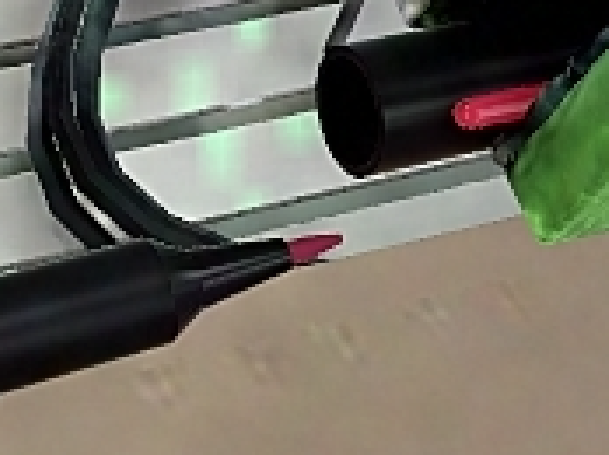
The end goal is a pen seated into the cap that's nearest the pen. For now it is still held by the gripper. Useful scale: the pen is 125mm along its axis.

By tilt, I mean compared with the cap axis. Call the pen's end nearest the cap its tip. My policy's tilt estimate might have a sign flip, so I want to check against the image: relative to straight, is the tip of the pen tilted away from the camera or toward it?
The tip is tilted toward the camera.
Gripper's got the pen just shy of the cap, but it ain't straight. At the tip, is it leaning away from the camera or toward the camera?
Toward
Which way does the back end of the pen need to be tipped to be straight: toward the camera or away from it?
The back end needs to be tipped toward the camera.
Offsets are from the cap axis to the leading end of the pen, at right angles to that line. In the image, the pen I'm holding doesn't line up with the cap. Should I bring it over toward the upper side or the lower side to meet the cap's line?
upper
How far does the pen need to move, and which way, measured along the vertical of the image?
9.6 mm toward the top
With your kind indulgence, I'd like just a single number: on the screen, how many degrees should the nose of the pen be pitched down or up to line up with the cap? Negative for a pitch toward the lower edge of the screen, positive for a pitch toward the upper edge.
-3°
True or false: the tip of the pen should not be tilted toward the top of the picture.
True
